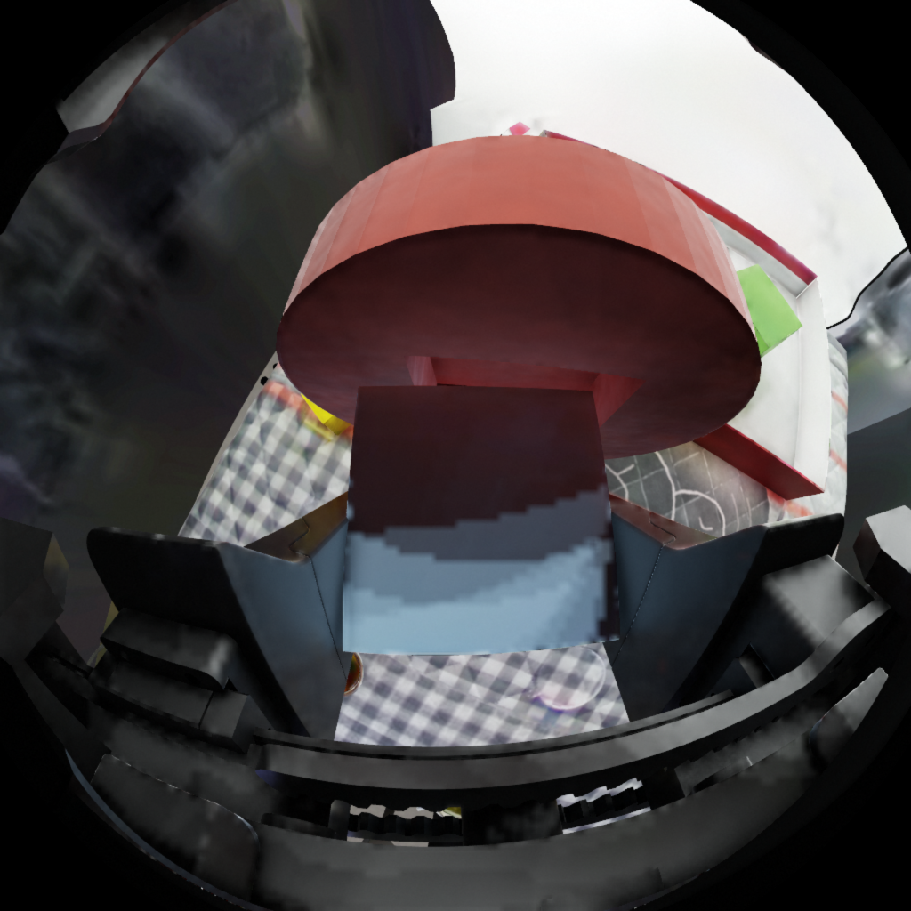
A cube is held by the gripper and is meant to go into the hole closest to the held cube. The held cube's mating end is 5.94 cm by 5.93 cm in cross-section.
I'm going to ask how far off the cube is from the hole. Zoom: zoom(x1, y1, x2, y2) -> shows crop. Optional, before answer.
zoom(300, 210, 840, 750)
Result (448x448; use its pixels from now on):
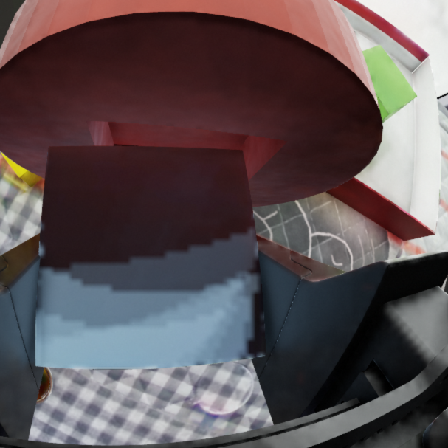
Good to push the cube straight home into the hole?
No. Swing the cube's tail end 7° left and 7° to the far side, pivoting on its leading end. Twist it 5° counterclockwise, as seen from its tail end. Move the cube 13.8 mm right and 3.9 mm to the near side. Then push it straight in.
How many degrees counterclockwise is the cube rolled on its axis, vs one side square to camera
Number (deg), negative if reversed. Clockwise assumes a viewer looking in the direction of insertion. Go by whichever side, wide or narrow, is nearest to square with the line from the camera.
-5
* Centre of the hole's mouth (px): (179, 165)
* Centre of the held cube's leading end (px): (140, 186)
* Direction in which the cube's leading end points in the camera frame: [-0.01, -0.94, 0.34]
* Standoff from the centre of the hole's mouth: 8.1 mm
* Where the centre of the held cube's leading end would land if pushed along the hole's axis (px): (142, 165)
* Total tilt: 10°
